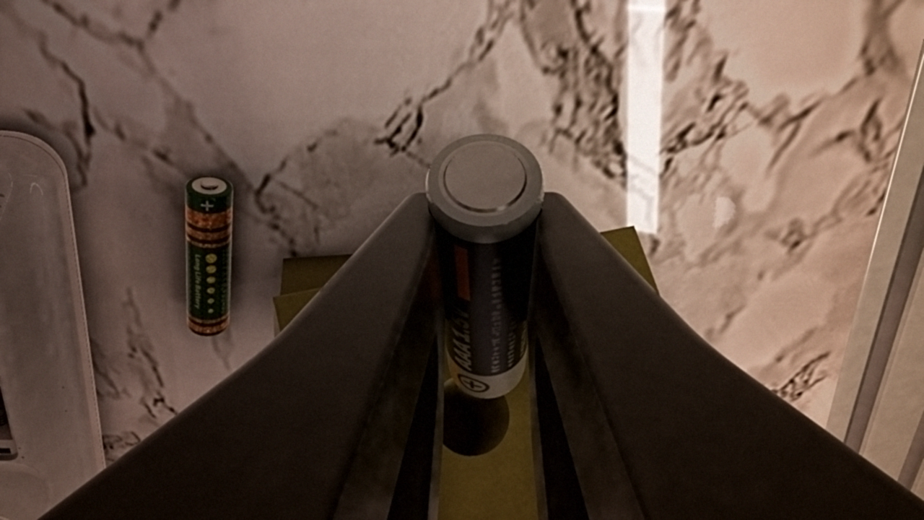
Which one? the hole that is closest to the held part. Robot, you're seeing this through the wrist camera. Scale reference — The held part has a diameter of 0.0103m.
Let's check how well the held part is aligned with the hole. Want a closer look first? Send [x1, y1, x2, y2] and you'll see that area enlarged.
[290, 90, 720, 520]
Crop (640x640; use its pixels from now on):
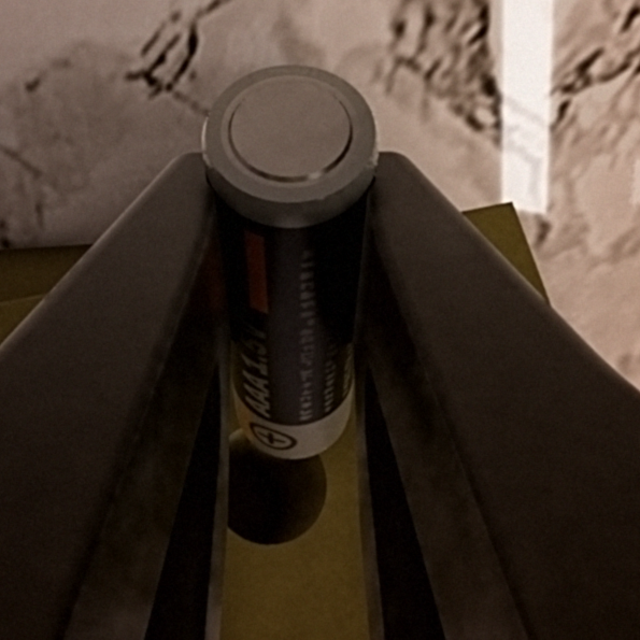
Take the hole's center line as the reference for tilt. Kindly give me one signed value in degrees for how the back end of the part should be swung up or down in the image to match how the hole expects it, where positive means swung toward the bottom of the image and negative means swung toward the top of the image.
+10°
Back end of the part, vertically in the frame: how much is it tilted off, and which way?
10°, up
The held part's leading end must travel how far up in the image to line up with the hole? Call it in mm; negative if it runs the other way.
-3.0
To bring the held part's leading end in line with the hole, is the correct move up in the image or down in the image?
down
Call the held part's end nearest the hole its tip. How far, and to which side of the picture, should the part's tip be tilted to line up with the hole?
15° to the left
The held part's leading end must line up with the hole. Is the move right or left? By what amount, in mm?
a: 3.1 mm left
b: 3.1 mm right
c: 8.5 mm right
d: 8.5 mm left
b
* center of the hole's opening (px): (268, 482)
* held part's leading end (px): (292, 409)
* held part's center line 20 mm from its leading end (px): (291, 308)
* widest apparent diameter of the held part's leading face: 113 px
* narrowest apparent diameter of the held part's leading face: 105 px
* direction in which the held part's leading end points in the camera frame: [0.03, 0.51, 0.86]
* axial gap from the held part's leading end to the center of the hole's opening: 22.6 mm
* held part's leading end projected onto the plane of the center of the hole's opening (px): (240, 453)
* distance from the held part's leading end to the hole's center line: 4.3 mm
